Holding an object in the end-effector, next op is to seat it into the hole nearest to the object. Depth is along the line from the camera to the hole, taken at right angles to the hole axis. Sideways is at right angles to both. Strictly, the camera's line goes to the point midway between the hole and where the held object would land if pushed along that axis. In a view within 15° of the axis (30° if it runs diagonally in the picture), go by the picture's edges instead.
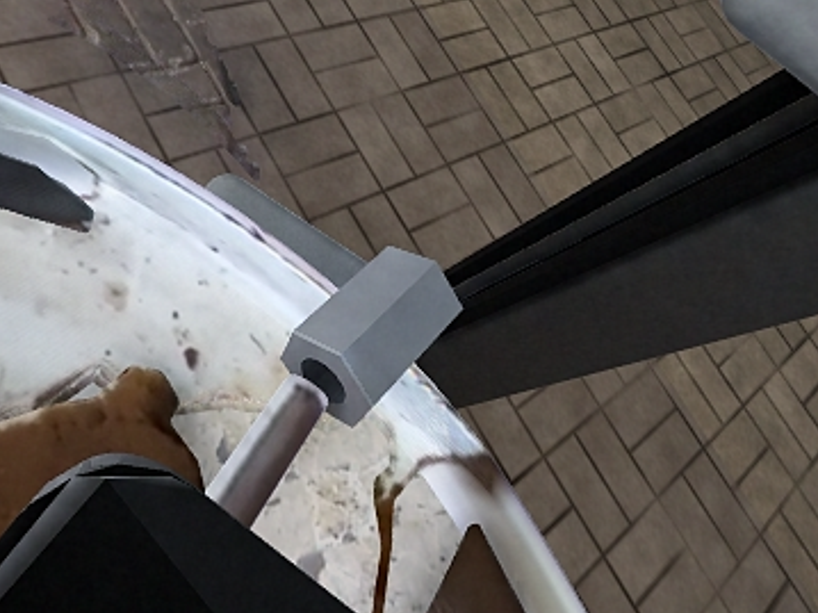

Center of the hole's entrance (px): (322, 381)
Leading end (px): (309, 387)
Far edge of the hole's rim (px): (313, 390)
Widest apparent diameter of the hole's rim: 59 px
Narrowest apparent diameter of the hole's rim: 26 px
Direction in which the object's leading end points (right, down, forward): [0.57, -0.75, 0.35]
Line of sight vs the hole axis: 63°
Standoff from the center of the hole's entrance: 1.5 mm
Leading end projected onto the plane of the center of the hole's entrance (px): (314, 382)
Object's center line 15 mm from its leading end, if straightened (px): (250, 445)

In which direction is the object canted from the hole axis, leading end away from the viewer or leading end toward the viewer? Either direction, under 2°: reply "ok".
Toward

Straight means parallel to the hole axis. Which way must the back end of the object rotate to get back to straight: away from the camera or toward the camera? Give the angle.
Toward the camera, 12°

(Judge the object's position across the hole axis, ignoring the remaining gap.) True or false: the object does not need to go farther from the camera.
True

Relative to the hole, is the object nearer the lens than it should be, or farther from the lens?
Farther
